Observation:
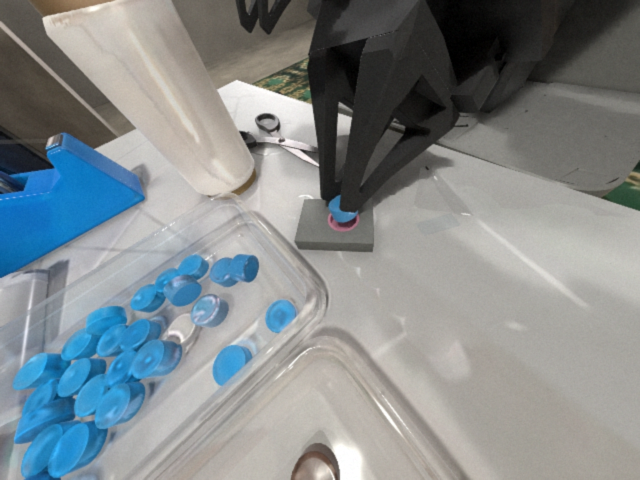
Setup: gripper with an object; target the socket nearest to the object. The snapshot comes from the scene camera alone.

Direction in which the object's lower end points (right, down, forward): [0.36, 0.65, 0.67]
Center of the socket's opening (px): x=343, y=218

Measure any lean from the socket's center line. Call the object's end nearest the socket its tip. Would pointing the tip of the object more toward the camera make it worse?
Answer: Yes
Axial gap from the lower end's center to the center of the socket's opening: 3 mm
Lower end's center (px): x=345, y=214
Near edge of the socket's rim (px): x=344, y=229
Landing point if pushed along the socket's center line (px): x=345, y=216
